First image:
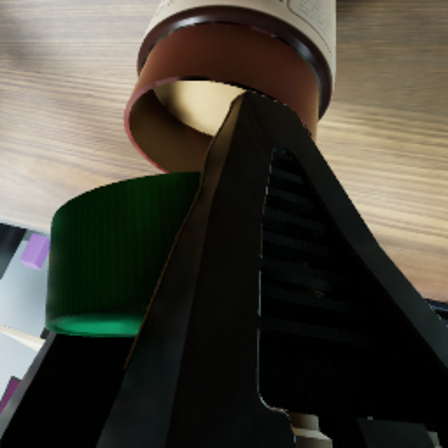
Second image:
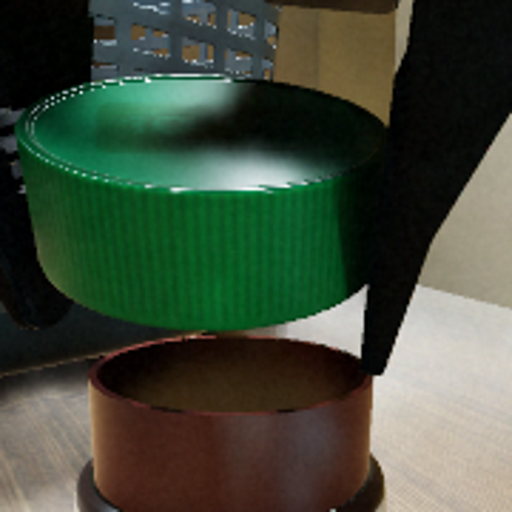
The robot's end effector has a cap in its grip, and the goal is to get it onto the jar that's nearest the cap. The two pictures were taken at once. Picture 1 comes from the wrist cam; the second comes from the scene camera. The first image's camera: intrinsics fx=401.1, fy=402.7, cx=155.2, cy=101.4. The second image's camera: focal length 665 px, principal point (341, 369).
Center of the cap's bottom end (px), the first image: (177, 223)
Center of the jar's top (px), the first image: (213, 144)
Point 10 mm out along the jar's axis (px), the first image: (206, 172)
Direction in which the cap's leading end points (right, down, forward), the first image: [-0.06, -0.82, 0.57]
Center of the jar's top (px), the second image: (235, 367)
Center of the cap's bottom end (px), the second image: (216, 239)
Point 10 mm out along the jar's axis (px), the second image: (236, 321)
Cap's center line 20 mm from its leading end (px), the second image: (213, 142)
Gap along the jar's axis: 26.3 mm
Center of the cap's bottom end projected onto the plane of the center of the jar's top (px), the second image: (217, 362)
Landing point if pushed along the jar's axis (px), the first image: (198, 146)

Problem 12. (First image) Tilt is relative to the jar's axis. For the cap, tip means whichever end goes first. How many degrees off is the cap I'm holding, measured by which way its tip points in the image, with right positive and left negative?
-20°

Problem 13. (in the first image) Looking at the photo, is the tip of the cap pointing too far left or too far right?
It's pointing too far left.

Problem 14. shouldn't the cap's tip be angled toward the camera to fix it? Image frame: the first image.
no

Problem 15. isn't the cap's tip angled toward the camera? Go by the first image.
yes

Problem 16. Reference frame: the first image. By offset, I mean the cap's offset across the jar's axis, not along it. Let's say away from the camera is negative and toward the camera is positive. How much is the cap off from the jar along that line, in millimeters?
-3.4 mm

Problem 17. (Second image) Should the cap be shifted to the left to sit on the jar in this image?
No

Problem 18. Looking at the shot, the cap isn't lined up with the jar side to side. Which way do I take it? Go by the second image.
Right
